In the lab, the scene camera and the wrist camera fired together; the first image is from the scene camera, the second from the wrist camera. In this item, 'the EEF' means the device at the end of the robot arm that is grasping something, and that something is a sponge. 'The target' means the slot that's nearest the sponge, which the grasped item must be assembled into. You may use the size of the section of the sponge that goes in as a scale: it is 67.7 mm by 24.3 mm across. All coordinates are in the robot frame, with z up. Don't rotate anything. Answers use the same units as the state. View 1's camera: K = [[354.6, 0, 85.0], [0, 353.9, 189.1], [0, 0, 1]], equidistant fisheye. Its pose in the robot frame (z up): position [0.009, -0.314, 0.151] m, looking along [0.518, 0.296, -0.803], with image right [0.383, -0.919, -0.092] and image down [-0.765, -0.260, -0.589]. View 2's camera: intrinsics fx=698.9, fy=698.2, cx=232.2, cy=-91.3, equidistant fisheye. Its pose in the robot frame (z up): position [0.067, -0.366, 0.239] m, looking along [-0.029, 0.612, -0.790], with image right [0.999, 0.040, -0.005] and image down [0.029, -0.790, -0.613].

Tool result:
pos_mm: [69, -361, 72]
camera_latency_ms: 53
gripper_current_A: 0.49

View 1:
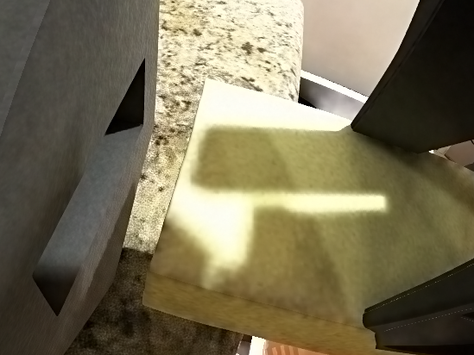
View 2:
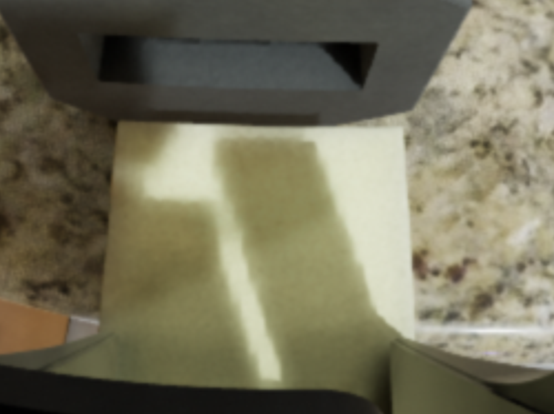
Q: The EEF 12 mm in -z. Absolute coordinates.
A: [69, -361, 60]
